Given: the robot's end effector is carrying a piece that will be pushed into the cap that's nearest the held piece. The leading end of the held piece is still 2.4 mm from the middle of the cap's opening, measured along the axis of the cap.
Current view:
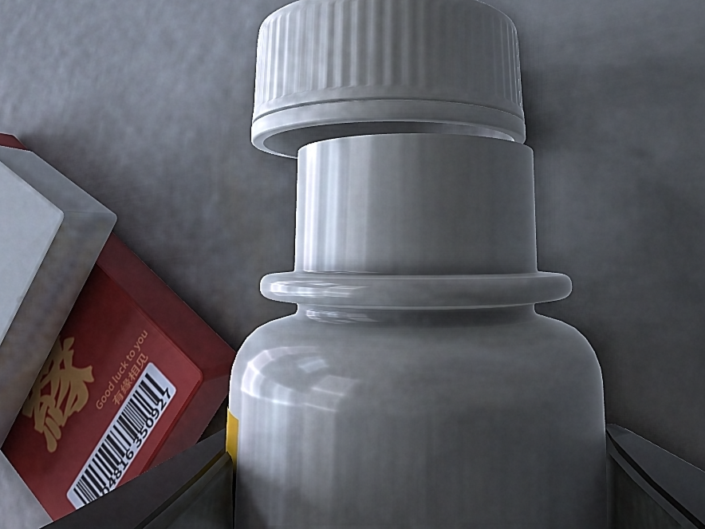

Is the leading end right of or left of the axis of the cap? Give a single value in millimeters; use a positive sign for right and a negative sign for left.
3

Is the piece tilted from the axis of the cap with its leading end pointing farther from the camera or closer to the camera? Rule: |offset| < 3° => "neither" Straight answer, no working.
neither

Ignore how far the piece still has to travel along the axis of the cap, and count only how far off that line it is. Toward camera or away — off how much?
8 mm toward the camera.

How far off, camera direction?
8 mm too close to the camera.

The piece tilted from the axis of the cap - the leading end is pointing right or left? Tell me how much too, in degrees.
0.6° right

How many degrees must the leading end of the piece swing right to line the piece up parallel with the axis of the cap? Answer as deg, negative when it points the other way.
-0.6

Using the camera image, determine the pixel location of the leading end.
(415, 155)

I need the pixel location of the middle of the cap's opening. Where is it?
(389, 146)

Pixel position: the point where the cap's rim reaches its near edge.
(386, 120)

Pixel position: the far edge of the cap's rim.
(391, 163)

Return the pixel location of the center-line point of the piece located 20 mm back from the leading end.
(415, 349)

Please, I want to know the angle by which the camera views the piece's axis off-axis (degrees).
81.1

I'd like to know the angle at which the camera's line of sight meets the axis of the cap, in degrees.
80.6

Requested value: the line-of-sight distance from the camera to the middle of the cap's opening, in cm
7.6 cm

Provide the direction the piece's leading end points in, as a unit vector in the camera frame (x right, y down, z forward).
[0.00, -0.99, 0.17]

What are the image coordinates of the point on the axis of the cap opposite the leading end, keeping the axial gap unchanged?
(389, 165)

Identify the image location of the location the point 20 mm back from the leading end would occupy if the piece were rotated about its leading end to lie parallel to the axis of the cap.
(417, 348)

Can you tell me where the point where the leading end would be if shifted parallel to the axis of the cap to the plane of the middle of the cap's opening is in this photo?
(415, 133)
